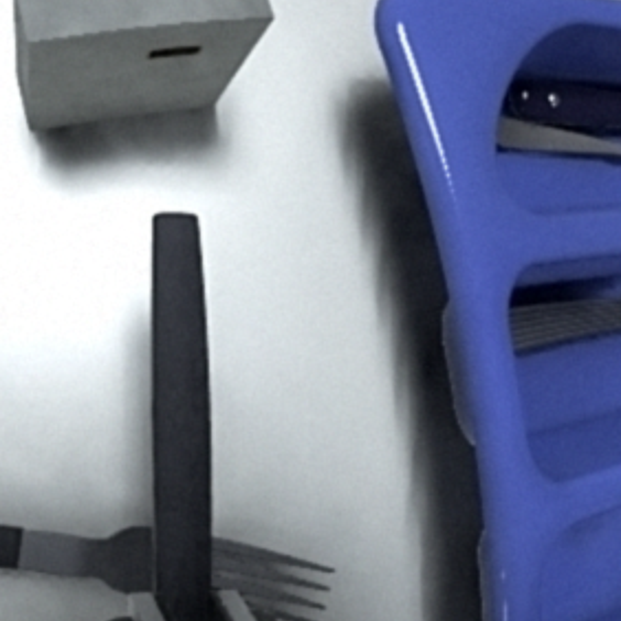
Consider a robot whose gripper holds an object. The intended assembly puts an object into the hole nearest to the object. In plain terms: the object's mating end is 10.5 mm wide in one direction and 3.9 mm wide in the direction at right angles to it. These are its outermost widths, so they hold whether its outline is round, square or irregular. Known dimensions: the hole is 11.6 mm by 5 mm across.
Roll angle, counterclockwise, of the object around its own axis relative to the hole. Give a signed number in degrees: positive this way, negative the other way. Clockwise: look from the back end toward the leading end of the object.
-1
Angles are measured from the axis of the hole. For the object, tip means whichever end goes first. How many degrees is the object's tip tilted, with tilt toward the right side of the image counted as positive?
10°
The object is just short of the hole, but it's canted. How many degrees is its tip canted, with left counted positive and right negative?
-10°
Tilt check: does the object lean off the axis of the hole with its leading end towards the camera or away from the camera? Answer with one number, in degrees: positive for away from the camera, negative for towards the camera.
-1
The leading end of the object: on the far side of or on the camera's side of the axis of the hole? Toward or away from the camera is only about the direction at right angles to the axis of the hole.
camera's side
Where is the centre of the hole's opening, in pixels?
(174, 51)
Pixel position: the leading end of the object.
(174, 212)
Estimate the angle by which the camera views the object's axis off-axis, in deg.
80°
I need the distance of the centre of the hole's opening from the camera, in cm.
17.8 cm
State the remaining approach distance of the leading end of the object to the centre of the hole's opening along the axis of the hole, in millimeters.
39.3 mm
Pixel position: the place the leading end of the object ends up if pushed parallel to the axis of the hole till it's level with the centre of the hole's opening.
(132, 46)
